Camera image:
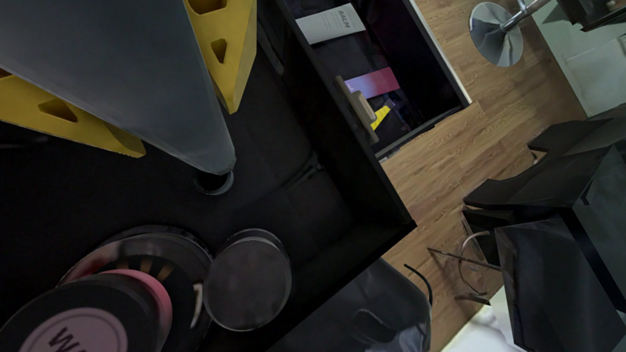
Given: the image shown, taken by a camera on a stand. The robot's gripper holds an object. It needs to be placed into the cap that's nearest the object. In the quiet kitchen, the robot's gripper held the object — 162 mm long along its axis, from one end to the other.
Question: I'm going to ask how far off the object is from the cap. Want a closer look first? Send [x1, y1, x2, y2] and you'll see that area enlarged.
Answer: [170, 120, 270, 220]
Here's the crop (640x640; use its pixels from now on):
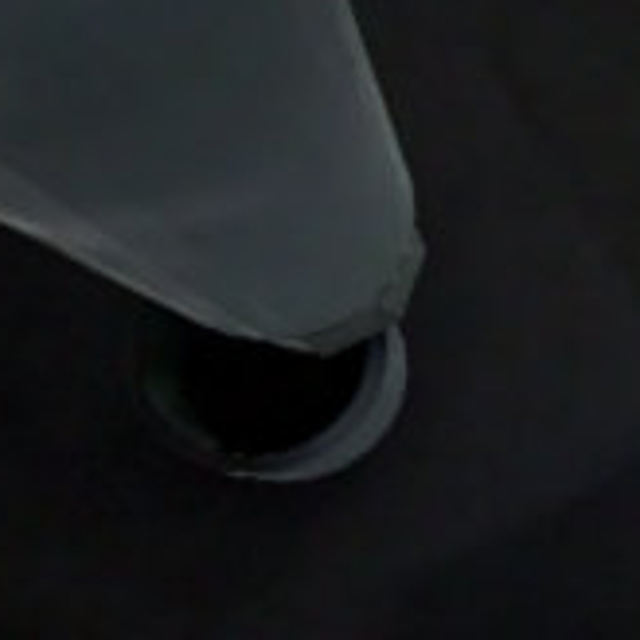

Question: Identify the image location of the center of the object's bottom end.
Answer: (317, 255)

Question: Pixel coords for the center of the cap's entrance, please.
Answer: (254, 349)

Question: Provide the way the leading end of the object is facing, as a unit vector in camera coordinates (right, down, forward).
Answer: [-0.23, 0.14, 0.96]

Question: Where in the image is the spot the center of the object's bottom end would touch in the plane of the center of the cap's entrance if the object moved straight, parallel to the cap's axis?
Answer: (330, 270)

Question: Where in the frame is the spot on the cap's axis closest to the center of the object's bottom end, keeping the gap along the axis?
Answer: (237, 339)

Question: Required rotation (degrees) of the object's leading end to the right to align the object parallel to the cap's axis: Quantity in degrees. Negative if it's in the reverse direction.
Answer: -1

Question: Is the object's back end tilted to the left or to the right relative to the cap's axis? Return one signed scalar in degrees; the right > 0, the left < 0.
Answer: -1

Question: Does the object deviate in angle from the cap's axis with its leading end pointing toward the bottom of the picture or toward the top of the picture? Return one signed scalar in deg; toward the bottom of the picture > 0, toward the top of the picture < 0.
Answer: 1

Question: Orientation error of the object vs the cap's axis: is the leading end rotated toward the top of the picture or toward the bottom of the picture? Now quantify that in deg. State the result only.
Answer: Down, 1 degree

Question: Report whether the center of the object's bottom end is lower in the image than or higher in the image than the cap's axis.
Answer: Higher

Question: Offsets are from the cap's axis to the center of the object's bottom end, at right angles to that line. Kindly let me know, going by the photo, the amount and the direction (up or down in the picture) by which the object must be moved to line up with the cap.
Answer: Down, 9 mm
